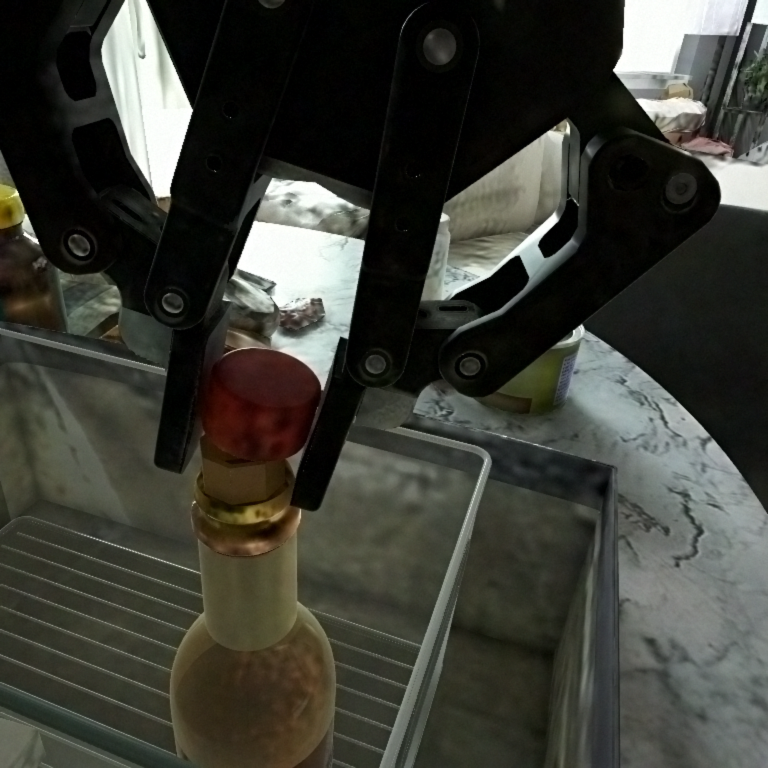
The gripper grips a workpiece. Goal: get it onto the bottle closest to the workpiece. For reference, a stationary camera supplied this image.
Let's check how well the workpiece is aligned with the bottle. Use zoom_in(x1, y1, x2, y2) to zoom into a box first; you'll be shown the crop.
zoom_in(170, 330, 370, 530)
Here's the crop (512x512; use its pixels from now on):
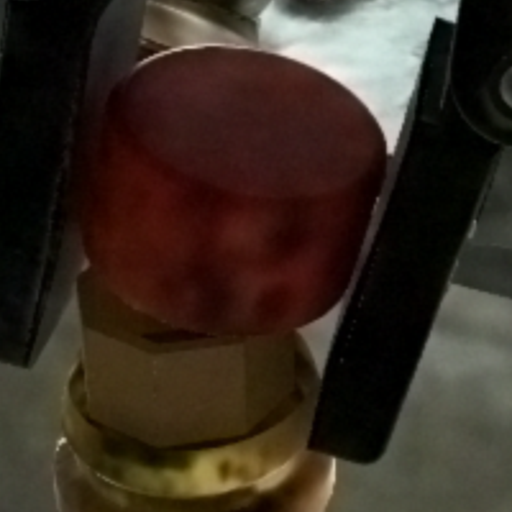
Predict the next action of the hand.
Swing the workpiece's top 12° to the left and 5° away from the viewer, pivoting on its bottom. Shift the workpiece 3.1 mm to the left. Then guide it straight on.
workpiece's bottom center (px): (219, 244)
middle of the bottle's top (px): (185, 288)
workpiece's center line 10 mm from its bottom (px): (241, 154)
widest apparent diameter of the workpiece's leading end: 276 px
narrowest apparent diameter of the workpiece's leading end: 170 px
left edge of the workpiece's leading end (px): (76, 229)
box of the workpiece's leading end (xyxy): [80, 161, 352, 338]
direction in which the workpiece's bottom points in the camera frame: [-0.29, 0.81, 0.52]
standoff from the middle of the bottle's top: 3.8 mm
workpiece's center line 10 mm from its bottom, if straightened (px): (216, 148)
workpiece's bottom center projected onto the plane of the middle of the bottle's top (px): (220, 279)
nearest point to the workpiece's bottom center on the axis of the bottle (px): (184, 252)
